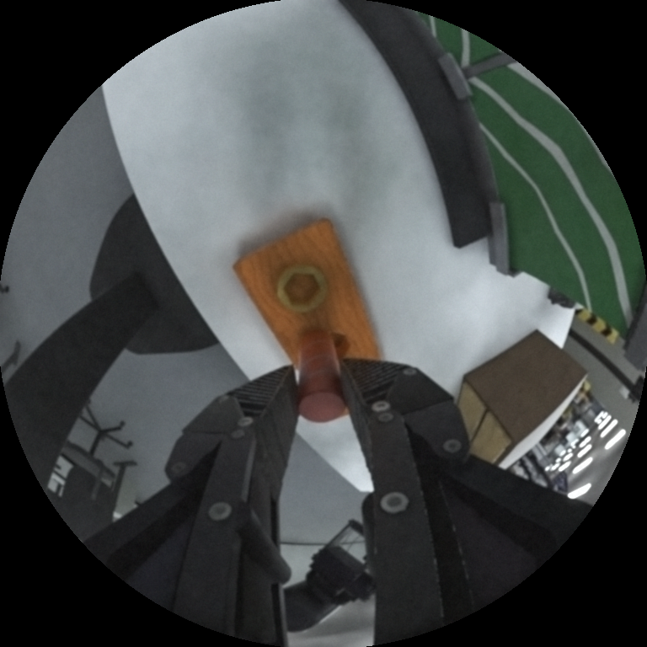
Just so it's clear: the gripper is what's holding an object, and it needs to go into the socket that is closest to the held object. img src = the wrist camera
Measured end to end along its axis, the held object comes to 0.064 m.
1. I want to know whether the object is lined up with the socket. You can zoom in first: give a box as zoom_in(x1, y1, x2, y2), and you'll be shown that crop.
zoom_in(210, 310, 390, 490)
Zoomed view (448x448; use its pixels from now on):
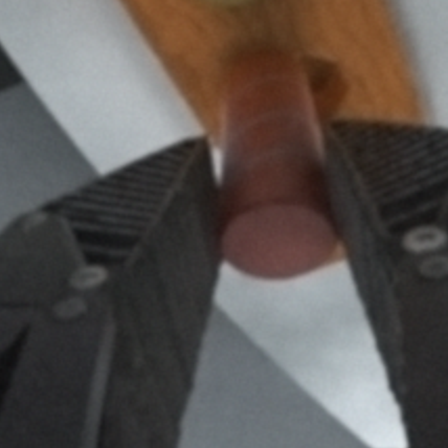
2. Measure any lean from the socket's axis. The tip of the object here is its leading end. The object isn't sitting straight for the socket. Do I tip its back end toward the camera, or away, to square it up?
Away
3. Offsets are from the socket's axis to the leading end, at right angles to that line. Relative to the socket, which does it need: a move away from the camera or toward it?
away
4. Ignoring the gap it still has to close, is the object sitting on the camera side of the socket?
Yes
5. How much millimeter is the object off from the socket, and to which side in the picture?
10 mm to the left
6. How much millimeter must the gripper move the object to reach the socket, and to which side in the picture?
10 mm to the right
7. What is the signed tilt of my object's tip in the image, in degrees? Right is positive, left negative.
4°
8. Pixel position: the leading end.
[265, 83]
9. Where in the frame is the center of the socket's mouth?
[303, 92]
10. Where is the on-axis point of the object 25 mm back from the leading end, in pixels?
[269, 132]
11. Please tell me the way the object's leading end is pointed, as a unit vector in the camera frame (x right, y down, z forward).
[-0.07, -0.42, 0.90]
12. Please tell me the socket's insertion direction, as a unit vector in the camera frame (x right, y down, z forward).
[-0.17, -0.49, 0.85]
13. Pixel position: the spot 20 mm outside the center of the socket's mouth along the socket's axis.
[318, 135]
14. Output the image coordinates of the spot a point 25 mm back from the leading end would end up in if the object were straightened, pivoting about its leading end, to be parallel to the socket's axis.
[279, 138]
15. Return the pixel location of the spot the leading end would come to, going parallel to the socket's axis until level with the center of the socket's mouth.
[264, 79]
